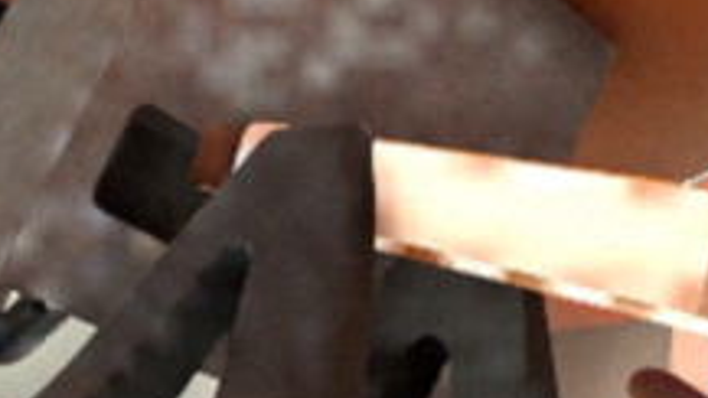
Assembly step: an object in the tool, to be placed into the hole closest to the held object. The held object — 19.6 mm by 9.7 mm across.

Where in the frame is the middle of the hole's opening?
(192, 193)
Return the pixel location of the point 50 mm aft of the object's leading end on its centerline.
(559, 235)
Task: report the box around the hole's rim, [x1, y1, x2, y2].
[85, 97, 287, 282]
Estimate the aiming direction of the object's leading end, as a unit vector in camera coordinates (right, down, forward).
[-0.63, -0.09, 0.77]
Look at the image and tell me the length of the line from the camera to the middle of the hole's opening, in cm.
14.4 cm
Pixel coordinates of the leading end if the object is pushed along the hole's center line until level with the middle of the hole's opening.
(237, 168)
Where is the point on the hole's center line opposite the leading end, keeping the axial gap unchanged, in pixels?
(208, 197)
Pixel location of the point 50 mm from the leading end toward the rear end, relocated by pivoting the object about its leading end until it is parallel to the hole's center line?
(551, 233)
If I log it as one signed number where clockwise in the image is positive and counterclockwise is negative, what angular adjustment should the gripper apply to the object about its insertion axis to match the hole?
10°
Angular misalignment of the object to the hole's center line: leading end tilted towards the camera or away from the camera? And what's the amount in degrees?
towards, 1 degree
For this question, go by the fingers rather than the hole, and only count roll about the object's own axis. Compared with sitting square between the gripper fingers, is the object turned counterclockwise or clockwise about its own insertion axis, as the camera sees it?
Counterclockwise
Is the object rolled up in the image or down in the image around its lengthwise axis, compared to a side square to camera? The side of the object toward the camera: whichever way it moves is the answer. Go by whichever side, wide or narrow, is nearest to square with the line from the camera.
up
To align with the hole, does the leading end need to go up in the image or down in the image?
down
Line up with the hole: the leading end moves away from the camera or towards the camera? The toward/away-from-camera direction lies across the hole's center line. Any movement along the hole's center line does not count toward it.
towards
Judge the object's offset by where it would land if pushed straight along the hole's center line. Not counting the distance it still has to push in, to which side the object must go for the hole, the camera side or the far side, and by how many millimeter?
To the camera side, 5.4 mm.
